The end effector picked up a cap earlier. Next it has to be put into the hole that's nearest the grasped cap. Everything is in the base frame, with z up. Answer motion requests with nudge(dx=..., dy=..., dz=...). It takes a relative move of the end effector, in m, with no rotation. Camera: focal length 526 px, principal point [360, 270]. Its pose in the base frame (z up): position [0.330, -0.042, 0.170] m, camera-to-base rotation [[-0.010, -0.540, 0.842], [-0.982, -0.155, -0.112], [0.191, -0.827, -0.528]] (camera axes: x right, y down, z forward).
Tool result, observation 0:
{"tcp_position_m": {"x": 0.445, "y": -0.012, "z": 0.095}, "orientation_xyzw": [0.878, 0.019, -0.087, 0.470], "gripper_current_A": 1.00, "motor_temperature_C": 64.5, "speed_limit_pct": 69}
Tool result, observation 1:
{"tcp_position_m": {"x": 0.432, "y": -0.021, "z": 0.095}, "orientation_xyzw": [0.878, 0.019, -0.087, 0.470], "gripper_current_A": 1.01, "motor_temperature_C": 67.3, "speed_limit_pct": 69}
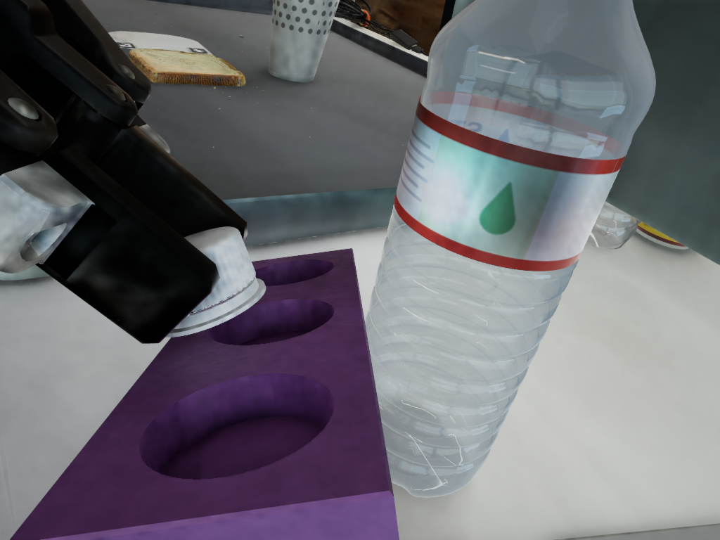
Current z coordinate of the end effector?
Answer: 0.095
